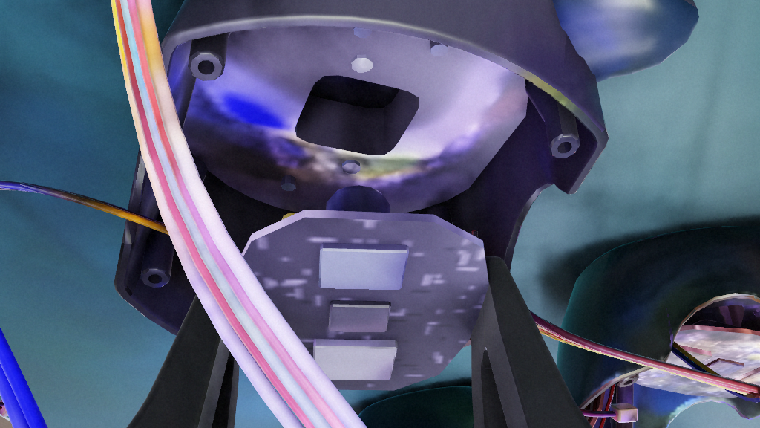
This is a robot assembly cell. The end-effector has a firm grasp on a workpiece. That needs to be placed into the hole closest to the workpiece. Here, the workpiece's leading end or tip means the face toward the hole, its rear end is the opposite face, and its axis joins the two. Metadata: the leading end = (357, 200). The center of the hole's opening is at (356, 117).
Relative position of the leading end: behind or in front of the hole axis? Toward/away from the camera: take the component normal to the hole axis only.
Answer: behind
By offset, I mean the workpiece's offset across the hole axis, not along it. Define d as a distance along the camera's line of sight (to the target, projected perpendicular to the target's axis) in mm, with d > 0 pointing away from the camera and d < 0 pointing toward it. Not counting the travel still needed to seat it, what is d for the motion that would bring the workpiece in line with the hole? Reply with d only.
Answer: -4.9
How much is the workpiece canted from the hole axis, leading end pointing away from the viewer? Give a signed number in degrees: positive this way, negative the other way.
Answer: 0
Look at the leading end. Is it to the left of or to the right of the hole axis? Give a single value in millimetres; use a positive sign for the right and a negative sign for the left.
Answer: 0.2
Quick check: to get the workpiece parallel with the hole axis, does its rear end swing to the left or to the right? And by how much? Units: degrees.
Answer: 0°
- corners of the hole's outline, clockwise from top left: (319, 70), (427, 94), (388, 159), (289, 139)
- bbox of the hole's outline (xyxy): [289, 70, 427, 159]
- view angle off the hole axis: 50°
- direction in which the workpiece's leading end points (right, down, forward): [-0.02, -0.84, 0.55]
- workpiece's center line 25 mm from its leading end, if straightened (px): (358, 321)
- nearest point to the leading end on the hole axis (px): (356, 185)
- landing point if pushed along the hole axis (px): (357, 133)
